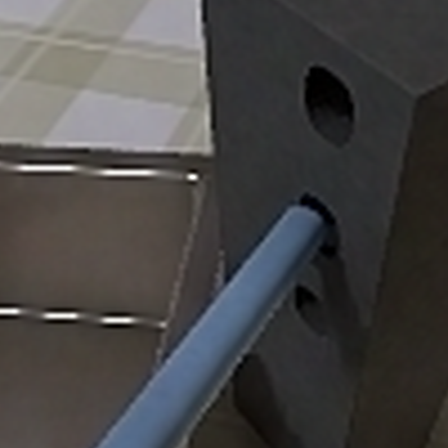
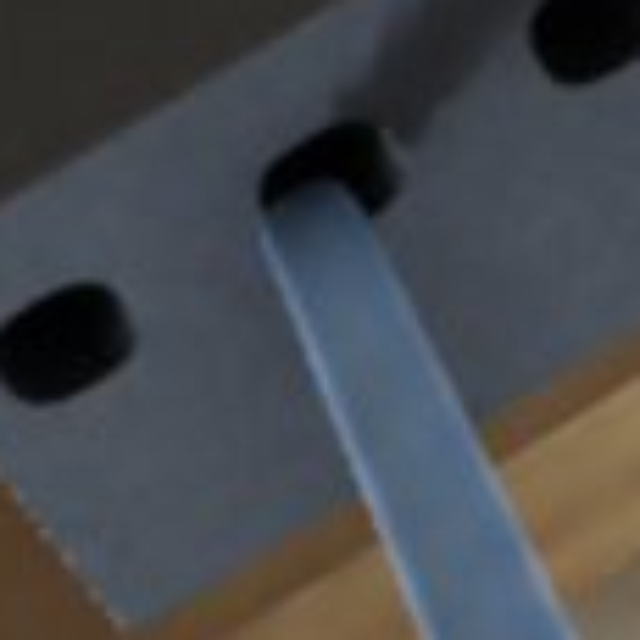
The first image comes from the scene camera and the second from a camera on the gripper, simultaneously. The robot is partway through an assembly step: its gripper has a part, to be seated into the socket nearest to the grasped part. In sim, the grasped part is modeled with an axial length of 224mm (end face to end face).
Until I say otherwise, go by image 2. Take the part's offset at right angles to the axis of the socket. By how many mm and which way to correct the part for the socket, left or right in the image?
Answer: 1.8 mm right
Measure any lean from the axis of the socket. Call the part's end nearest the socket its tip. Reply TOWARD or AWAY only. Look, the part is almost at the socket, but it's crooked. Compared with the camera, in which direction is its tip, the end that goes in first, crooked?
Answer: AWAY
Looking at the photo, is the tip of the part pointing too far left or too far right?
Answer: It's pointing too far right.
